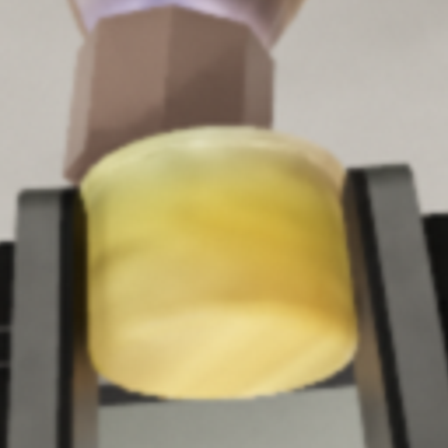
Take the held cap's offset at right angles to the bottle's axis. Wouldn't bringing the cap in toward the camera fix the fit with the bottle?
No
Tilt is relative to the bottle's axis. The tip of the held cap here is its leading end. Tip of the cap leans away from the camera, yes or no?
Yes
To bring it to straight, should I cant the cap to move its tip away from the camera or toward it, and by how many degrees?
Tip toward the camera, 4.5°
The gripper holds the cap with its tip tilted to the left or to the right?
The tip is tilted to the left.
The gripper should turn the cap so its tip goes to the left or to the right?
So the tip goes to the right.
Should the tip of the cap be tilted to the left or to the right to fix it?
The tip should be tilted to the right.
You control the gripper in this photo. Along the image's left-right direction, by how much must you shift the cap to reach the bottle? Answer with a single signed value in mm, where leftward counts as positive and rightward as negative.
+6.0 mm
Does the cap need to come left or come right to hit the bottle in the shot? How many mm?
Left, 6.0 mm
